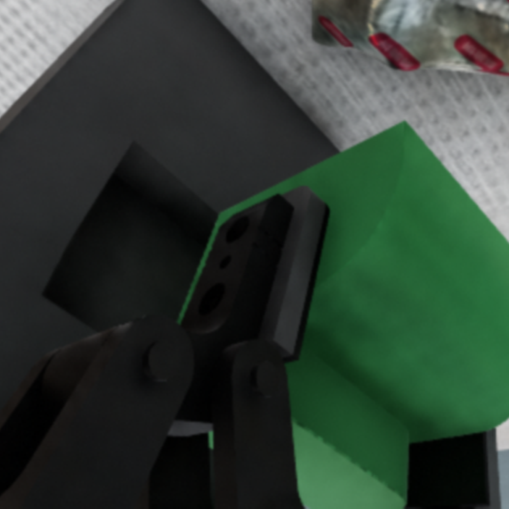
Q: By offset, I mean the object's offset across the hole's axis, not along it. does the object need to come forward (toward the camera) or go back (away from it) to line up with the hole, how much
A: forward, 5.1 mm
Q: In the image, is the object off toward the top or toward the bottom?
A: Bottom
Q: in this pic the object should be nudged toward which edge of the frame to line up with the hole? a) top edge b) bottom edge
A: a
